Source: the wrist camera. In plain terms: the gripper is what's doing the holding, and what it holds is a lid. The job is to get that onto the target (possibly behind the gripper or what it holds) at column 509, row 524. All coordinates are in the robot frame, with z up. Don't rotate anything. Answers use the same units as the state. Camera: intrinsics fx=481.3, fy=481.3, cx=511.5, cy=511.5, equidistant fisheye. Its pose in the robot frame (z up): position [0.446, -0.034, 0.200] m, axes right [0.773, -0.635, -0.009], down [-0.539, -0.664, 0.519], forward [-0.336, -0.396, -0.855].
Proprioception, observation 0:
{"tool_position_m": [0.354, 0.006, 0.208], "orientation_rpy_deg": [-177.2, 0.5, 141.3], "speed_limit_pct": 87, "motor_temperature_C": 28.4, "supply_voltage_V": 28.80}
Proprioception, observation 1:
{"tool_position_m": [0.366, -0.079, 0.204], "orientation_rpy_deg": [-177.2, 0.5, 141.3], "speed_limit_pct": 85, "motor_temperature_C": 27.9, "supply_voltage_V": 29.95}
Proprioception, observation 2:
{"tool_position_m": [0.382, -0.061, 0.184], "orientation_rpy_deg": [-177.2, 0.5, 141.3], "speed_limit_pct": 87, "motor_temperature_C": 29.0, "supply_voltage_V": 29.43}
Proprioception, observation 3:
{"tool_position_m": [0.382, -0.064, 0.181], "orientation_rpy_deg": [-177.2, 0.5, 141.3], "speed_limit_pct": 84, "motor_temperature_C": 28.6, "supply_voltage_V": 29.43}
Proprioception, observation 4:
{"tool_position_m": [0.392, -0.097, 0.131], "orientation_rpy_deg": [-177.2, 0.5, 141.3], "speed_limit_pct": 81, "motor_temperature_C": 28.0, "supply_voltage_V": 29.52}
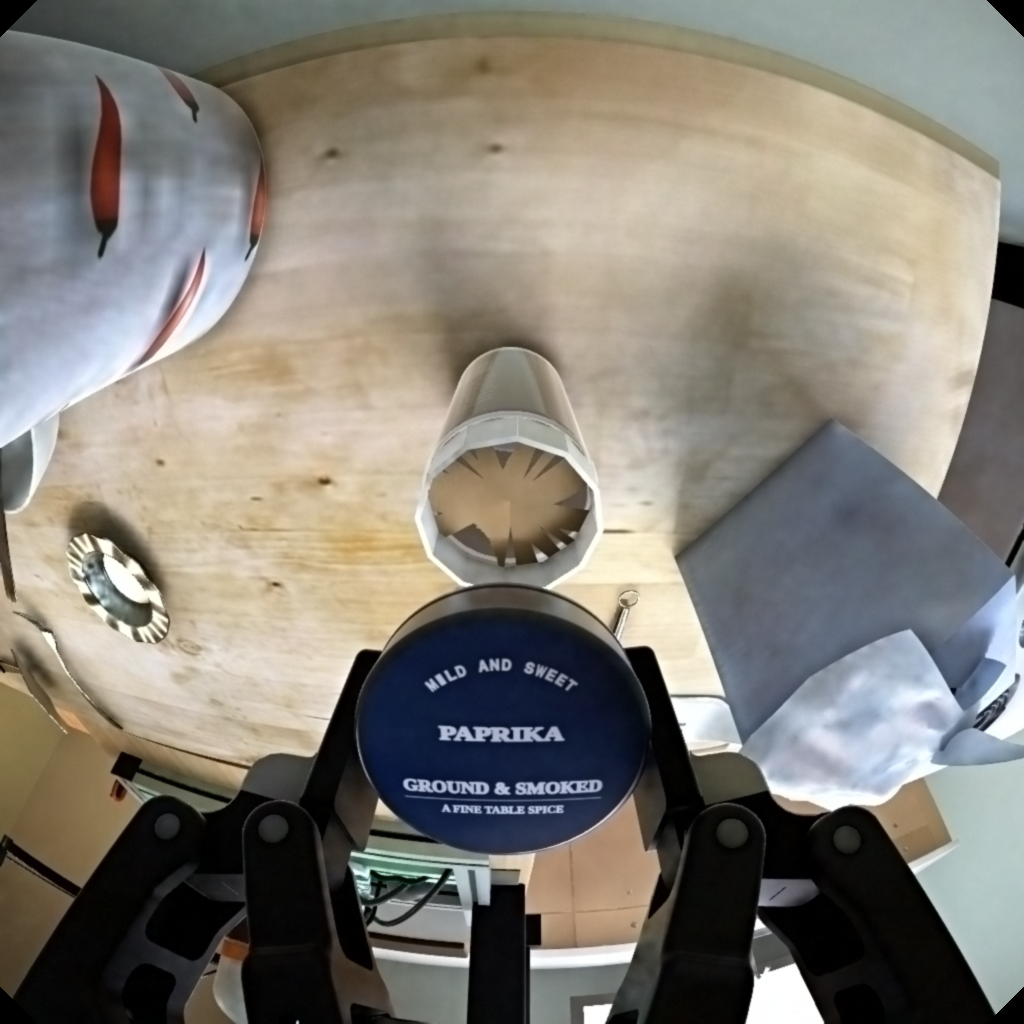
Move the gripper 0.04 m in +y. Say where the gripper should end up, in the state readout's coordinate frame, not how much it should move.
[0.392, -0.057, 0.131]

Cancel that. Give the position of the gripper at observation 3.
[0.382, -0.064, 0.181]

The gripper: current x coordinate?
0.392

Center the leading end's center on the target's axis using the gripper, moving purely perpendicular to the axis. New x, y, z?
[0.403, -0.085, 0.131]
